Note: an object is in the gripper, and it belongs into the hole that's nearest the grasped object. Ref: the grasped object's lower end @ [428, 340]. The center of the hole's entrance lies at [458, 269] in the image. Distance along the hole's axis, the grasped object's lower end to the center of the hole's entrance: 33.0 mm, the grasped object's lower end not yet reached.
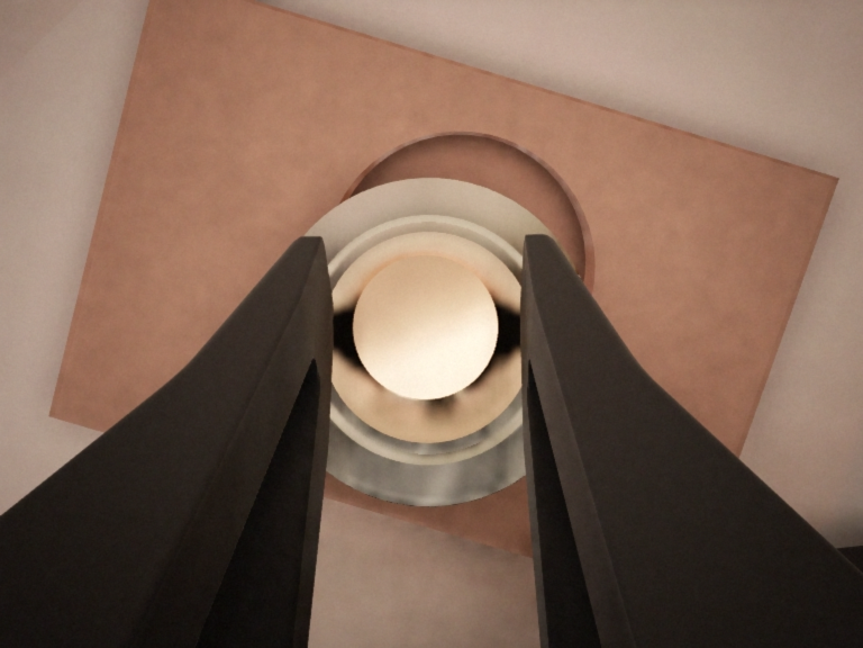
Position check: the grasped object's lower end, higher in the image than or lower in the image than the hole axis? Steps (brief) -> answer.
Leading end at [428, 340], hole at [458, 269]
Gap along the axis ≈ 33.0 mm
Pushed straight in, it lands at [433, 309]
Its miss has a component of 39.9 px down in the image
Scale that way ≈ 5.75 px/mm
Offset = 39.9 / 5.75 = 6.9 mm
So: lower
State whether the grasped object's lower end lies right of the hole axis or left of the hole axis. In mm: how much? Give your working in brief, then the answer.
Leading end at [428, 340], hole at [458, 269]
Gap along the axis ≈ 33.0 mm
Pushed straight in, it lands at [433, 309]
Its miss has a component of 25.0 px left
Scale that way ≈ 5.78 px/mm
Offset = 25.0 / 5.78 = 4.3 mm
So: 4.3 mm left
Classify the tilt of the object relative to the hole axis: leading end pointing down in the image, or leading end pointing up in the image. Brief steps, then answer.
Leading end at [428, 340]
20 mm back along its center line: [425, 326]
If it were straight, that would be at [424, 368]
The difference has a component of 41.0 px up in the image
At about 8.27 px/mm, that's 41.0 / 8.27 = 5.0 mm
Its tail end leans asin(5.0 / 20) = 14° that way, so its leading end points down in the image
So: down
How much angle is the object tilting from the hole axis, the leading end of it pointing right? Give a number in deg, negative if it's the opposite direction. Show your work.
Leading end at [428, 340]
20 mm back along its center line: [425, 326]
If it were straight, that would be at [424, 368]
The difference has a component of 0.7 px right
At about 8.38 px/mm, that's 0.7 / 8.38 = 0.1 mm
Its tail end leans asin(0.1 / 20) = 0° that way
So: 0
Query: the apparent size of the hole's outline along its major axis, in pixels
272
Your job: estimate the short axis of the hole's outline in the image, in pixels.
269
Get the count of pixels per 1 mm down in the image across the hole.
5.8
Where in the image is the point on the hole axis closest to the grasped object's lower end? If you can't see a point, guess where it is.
[459, 291]
